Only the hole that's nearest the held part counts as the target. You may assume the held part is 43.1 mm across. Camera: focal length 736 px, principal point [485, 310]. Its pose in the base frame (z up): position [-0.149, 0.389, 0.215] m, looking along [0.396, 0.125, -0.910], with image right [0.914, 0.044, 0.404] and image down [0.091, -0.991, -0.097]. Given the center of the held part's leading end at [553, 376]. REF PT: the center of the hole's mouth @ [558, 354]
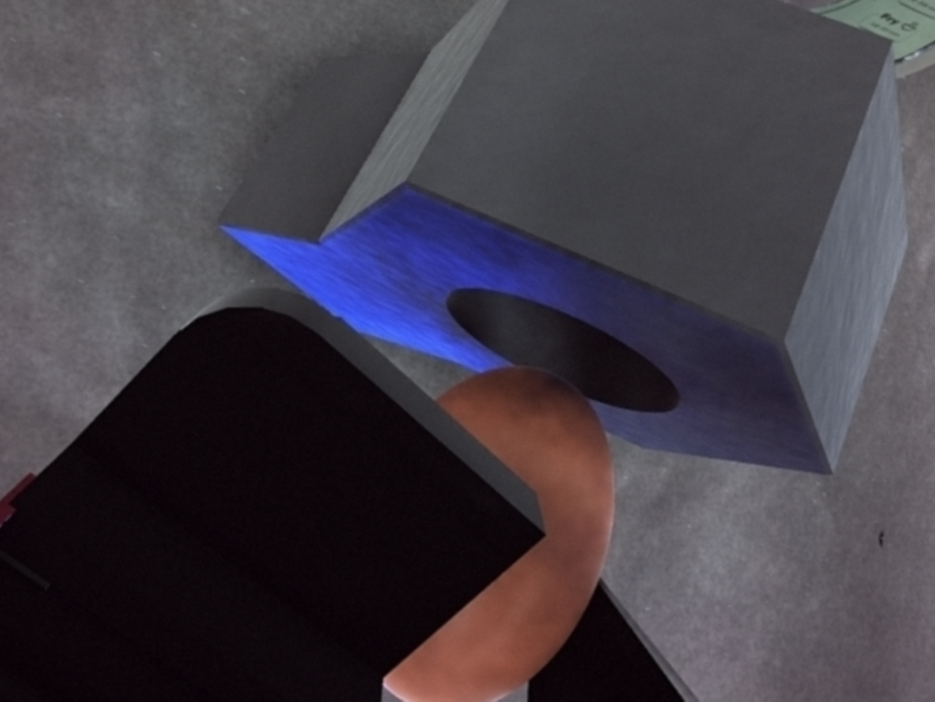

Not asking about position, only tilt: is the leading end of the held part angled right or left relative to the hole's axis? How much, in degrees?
0 degrees

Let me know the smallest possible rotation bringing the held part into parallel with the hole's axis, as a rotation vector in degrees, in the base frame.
[4, -2, 2]

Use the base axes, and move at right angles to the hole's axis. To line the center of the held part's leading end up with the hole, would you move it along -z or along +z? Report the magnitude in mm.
-z, 0.7 mm

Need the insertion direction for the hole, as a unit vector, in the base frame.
[0.43, 0.90, 0.00]

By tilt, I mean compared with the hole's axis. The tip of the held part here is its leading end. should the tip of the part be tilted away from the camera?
no

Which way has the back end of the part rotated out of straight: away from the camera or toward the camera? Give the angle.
Toward the camera, 4°
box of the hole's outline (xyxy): [445, 288, 680, 412]
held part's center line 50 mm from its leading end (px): [435, 633]
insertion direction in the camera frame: [0.43, -0.86, 0.28]
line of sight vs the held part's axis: 72 degrees
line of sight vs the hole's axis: 74 degrees
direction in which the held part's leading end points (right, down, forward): [0.43, -0.83, 0.35]
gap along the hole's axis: 4.6 mm
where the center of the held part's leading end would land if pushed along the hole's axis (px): [562, 355]
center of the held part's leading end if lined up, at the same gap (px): [548, 375]
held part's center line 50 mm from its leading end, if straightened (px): [436, 631]
